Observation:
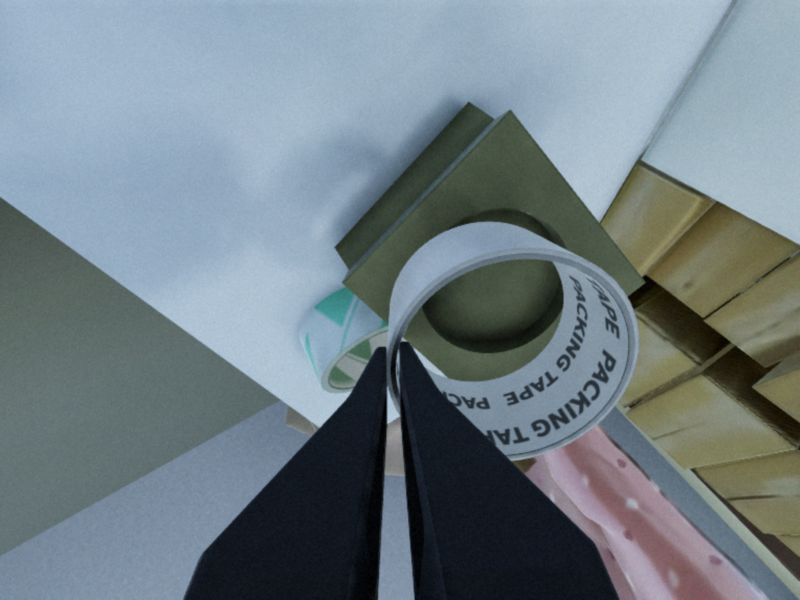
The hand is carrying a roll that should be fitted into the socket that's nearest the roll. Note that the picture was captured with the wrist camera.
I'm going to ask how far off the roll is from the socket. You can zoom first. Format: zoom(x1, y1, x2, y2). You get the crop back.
zoom(240, 110, 570, 440)
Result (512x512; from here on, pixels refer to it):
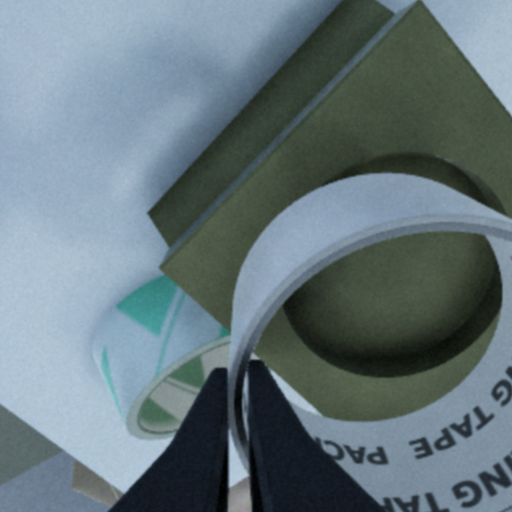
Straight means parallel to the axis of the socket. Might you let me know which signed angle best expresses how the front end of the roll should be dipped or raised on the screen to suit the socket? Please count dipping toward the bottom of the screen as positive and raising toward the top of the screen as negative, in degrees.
+2°
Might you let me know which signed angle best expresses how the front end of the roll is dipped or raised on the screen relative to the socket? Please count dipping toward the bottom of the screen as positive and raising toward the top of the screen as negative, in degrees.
-2°
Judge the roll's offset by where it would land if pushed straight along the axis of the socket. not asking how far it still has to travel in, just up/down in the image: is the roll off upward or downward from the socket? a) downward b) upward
a
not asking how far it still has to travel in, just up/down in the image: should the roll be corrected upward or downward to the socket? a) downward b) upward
b
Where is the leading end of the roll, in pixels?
(371, 314)
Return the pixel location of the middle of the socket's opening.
(395, 274)
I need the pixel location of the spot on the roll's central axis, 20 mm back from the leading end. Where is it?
(389, 346)
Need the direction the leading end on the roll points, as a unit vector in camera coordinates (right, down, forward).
[0.00, -0.38, 0.92]
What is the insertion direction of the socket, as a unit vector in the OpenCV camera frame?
[0.00, -0.35, 0.94]
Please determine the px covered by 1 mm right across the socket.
2.8
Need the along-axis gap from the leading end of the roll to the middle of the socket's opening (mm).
33.6
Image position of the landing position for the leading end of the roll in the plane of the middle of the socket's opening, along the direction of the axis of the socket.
(350, 278)
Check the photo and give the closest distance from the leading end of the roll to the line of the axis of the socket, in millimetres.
16.1
